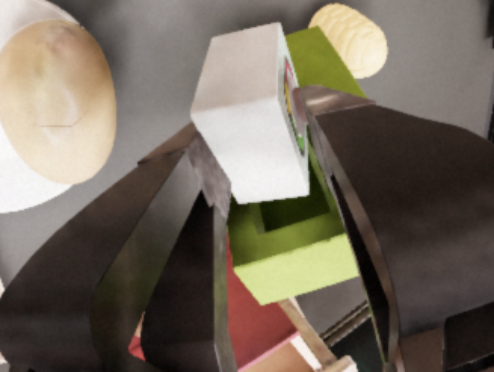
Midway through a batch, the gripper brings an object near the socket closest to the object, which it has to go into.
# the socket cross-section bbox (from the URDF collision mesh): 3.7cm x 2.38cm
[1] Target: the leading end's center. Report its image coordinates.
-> [275, 155]

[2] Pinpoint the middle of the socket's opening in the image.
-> [281, 175]

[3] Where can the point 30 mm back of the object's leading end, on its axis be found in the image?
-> [246, 81]

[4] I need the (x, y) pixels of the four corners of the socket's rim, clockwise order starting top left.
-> [237, 146], [303, 125], [336, 210], [255, 235]

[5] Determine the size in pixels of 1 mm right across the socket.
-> 3.2

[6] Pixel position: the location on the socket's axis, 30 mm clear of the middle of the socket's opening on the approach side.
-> [255, 103]

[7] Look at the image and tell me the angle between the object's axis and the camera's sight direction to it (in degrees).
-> 44°

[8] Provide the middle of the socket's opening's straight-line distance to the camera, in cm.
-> 12.0 cm

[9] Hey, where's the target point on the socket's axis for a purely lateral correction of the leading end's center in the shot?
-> [279, 168]

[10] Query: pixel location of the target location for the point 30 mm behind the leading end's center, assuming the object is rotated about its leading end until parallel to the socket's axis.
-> [247, 81]

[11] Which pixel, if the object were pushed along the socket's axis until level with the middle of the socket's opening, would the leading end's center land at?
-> [277, 162]

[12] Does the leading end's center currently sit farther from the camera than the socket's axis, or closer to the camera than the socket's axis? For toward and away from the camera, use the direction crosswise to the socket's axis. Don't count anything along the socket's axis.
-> Farther

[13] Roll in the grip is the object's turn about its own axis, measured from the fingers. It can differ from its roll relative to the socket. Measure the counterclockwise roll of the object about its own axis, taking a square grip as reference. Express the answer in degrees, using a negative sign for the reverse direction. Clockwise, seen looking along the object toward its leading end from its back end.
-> -7

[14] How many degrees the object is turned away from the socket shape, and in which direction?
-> 14° clockwise

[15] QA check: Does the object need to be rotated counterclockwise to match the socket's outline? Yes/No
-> Yes

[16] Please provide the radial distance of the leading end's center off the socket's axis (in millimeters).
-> 5.4 mm
